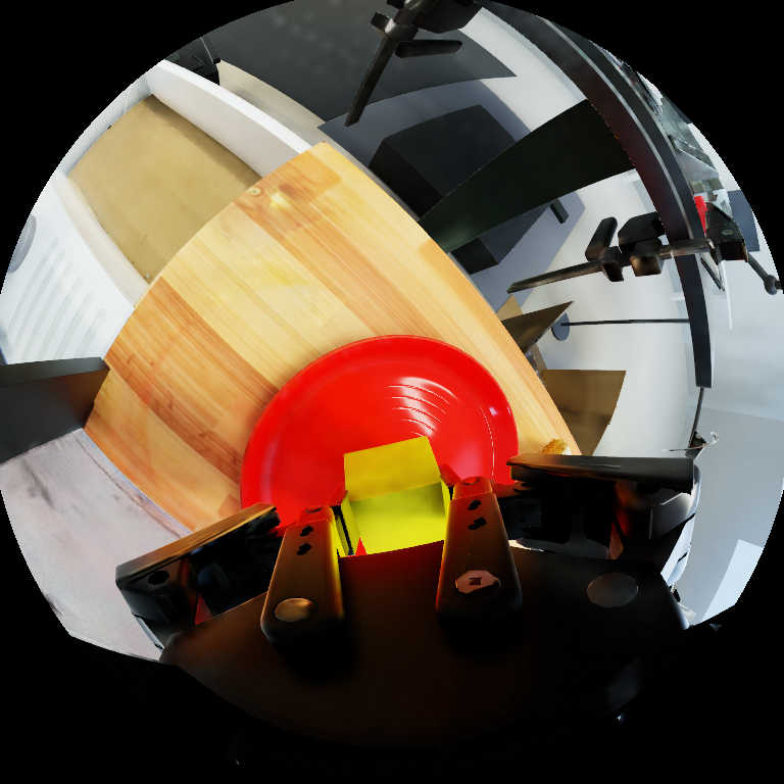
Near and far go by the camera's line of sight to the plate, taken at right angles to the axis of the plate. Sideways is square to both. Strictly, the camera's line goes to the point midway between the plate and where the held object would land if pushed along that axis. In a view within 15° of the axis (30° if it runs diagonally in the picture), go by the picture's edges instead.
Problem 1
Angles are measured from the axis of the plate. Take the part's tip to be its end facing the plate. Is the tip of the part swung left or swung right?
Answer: It's swung right.
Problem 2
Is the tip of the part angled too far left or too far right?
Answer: Too far right
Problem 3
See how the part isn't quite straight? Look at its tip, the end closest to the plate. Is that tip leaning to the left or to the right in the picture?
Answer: Right
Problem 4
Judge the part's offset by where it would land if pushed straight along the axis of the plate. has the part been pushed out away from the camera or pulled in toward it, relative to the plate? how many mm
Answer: pulled in toward the camera, 23.4 mm
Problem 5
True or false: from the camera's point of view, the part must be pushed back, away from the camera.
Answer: True
